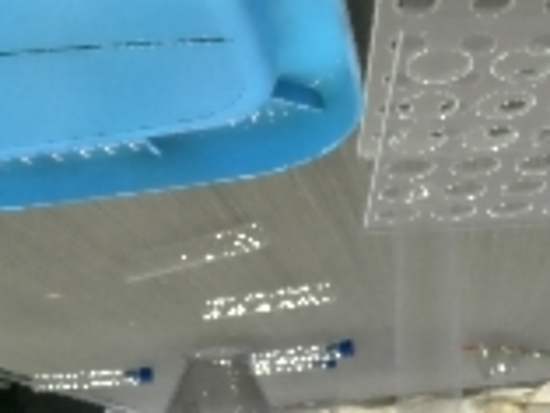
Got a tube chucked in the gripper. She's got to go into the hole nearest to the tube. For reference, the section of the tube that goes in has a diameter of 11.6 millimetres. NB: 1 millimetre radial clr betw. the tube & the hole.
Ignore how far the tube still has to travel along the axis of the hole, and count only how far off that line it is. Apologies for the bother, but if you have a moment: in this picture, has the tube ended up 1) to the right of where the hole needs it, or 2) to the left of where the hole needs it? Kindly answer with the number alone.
2
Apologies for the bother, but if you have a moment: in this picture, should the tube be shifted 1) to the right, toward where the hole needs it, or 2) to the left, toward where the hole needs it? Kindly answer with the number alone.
1
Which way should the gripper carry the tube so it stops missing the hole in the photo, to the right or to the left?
It should carry it to the right.
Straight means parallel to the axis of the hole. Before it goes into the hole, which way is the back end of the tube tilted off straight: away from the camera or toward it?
The back end is tilted 10° toward the camera.
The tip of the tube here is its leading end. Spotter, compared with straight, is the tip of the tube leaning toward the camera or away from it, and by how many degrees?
Away from the camera, 10°
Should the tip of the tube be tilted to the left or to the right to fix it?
The tip should be tilted to the left.
